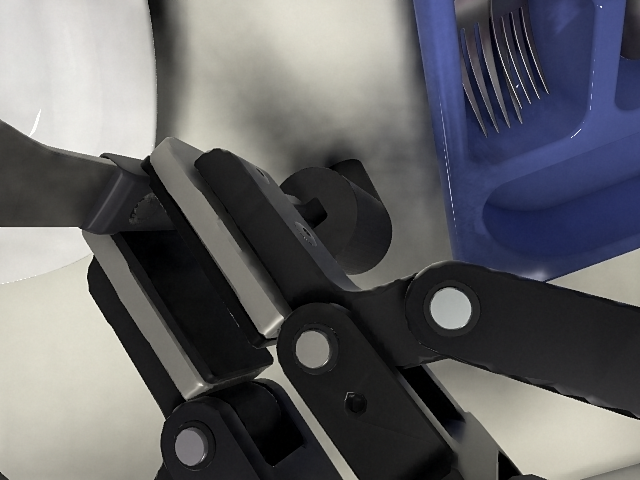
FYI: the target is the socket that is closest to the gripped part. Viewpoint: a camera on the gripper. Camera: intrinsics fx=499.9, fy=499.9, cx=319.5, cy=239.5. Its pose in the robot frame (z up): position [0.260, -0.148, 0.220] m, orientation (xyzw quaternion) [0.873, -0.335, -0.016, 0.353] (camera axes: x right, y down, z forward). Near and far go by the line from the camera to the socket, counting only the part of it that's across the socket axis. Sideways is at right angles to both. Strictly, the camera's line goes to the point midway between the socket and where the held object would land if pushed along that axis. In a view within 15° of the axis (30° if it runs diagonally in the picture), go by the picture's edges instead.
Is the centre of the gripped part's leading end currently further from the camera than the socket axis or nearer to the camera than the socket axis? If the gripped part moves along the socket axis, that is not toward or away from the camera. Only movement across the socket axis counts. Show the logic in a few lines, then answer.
Leading end at (294, 210), socket at (310, 215)
Gap along the axis ≈ 10.4 mm
Pushed straight in, it lands at (306, 215)
Its miss has a component of 3.6 px further from the camera
Scale that way ≈ 2.24 px/mm
Offset = 3.6 / 2.24 = 1.6 mm
Final answer: Further
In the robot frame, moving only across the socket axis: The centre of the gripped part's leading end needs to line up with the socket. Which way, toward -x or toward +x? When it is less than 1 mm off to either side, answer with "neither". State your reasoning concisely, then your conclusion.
Move toward the bottom of the picture ≈ -0.5 mm, along [-0.84, -0.27, 0.47]
Move further from the camera ≈ -1.6 mm, along [-0.54, 0.42, -0.73]
x: -0.5 × -0.84 + -1.6 × -0.54 = 1.3 mm
Final answer: +x
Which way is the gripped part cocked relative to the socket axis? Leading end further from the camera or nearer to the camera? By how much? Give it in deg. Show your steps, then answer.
Leading end at (294, 210)
50 mm back along its center line: (246, 205)
If it were straight, that would be at (214, 176)
The difference has a component of 36.4 px nearer to the camera
At about 2.89 px/mm, that's 36.4 / 2.89 = 12.6 mm
Its rear end leans asin(12.6 / 50) = 15° that way, so its leading end points further from the camera
Final answer: Further, 15°
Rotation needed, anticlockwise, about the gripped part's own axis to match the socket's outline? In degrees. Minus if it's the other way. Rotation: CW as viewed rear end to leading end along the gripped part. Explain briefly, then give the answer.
Across its leading end, its midline runs from (288, 219) to (301, 201)
Matched to the socket, that would run from (285, 217) to (303, 203)
So it's rolled about 18° anticlockwise
Final answer: -18
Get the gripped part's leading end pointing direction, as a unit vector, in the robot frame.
[-0.07, -0.71, -0.71]
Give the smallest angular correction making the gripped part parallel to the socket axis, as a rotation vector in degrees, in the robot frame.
[-15, -2, 3]
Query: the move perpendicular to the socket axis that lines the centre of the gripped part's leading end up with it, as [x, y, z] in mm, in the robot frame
[1.3, -0.5, 0.9]
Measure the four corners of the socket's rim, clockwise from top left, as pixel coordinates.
(292, 214), (316, 195), (329, 216), (304, 235)
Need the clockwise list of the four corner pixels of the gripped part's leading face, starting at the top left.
(293, 195), (309, 206), (295, 225), (280, 213)
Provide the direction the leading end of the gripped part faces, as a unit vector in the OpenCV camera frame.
[0.22, -0.03, 0.98]
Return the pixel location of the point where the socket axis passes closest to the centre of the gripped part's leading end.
(298, 210)
